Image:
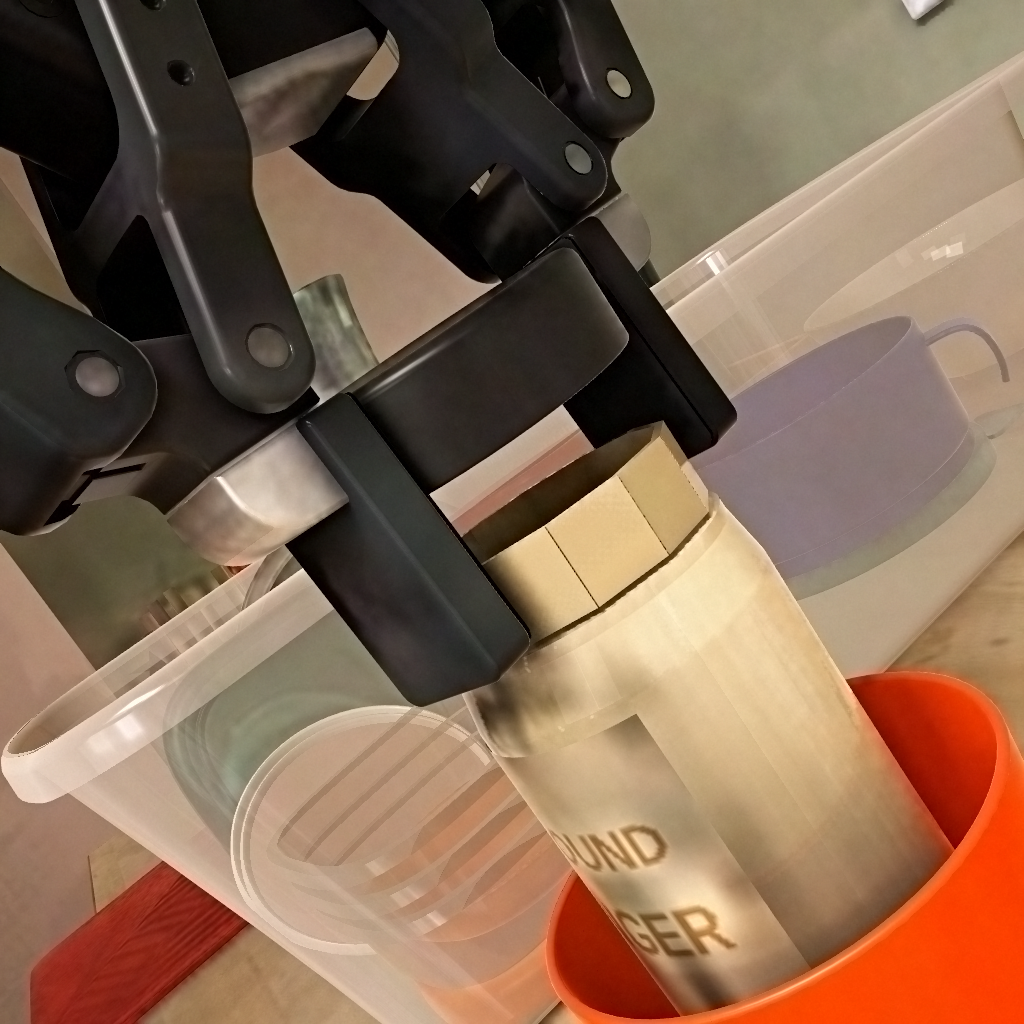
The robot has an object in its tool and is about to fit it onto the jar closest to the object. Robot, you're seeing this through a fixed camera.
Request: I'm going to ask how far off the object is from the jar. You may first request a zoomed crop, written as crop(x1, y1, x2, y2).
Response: crop(340, 240, 820, 720)
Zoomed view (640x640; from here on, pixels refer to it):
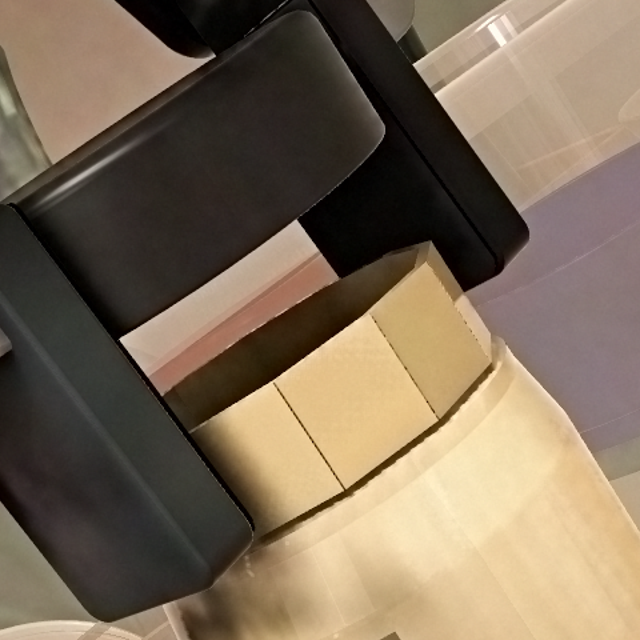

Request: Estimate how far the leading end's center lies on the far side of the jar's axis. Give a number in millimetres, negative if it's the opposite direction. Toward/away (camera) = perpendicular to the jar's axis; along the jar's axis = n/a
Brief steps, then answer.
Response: Leading end at (188, 261), jar at (255, 355)
Gap along the axis ≈ 12.0 mm
Pushed straight on, it lands at (252, 357)
Its miss has a component of 0.6 px farther from the camera
Scale that way ≈ 1.28 px/mm
Offset = 0.6 / 1.28 = 0.5 mm
So: +0.5

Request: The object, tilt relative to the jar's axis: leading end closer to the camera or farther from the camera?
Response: farther

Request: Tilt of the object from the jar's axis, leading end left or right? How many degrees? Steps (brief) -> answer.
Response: Leading end at (188, 261)
10 mm back along its center line: (133, 180)
If it were straight, that would be at (134, 180)
The difference has a component of 1.1 px left
At about 9.79 px/mm, that's 1.1 / 9.79 = 0.1 mm
Its tail end leans asin(0.1 / 10) = 1° that way, so its leading end points right
So: 1° right

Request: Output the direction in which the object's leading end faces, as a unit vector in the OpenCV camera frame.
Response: [0.56, 0.81, 0.18]

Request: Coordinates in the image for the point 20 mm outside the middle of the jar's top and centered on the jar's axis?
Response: (148, 194)

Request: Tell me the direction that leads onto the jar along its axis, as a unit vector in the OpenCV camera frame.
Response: [0.55, 0.82, 0.13]

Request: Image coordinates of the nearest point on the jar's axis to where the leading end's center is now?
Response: (191, 259)
